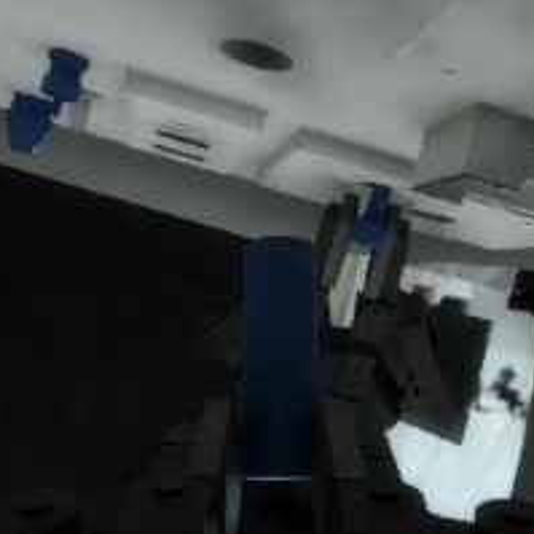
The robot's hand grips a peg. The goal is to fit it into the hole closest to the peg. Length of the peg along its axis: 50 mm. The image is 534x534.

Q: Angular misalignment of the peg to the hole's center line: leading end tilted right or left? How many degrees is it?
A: Left, 12.7 degrees

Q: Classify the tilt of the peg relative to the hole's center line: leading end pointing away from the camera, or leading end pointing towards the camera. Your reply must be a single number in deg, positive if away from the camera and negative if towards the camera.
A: 15.4

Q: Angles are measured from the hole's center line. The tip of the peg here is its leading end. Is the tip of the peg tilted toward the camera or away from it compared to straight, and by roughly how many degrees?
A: Away from the camera, 15.4°

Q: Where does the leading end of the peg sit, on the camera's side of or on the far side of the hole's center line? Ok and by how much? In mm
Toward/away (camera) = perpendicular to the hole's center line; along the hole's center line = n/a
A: Far side, 3.2 mm

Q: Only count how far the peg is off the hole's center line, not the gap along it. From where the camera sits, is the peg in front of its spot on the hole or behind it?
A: behind
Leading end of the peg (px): [280, 246]
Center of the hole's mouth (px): [256, 56]
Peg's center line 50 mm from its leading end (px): [278, 477]
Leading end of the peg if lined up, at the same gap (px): [211, 226]
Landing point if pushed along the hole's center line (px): [324, 79]
